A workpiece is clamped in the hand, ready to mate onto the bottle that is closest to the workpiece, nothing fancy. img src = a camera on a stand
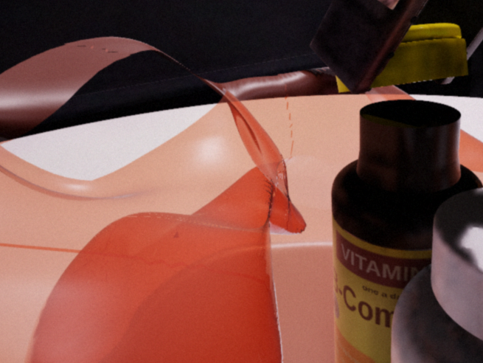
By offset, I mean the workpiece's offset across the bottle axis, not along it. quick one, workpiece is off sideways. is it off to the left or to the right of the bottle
to the left
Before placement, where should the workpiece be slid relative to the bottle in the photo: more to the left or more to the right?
It should be slid more to the right.
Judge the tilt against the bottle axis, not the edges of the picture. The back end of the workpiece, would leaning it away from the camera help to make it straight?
No
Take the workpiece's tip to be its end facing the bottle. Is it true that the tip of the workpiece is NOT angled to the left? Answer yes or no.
yes
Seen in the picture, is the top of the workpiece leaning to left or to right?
left
